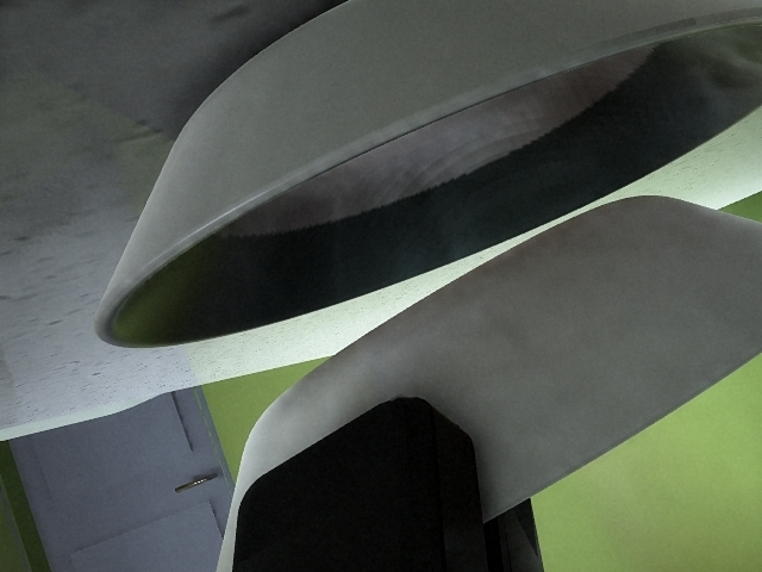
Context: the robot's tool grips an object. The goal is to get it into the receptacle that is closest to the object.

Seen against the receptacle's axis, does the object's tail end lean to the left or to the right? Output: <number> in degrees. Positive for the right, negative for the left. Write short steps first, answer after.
Leading end at (445,305)
20 mm back along its center line: (525,442)
If it were straight, that would be at (504,452)
The difference has a component of 24.0 px to the right
At about 7.95 px/mm, that's 24.0 / 7.95 = 3.0 mm
Its tail end leans asin(3.0 / 20) = 9° that way, so its leading end points to the left
Answer: 9
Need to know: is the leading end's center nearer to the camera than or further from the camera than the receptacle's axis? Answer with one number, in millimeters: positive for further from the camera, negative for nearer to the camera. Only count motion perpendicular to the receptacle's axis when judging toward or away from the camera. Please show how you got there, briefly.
Leading end at (445,305), receptacle at (458,212)
Gap along the axis ≈ 9.8 mm
Pushed straight in, it lands at (417,236)
Its miss has a component of 6.5 px further from the camera
Scale that way ≈ 1.31 px/mm
Offset = 6.5 / 1.31 = 5.0 mm
Answer: 5.0
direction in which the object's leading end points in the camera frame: [-0.50, -0.86, 0.13]
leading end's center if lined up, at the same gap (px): (488,284)
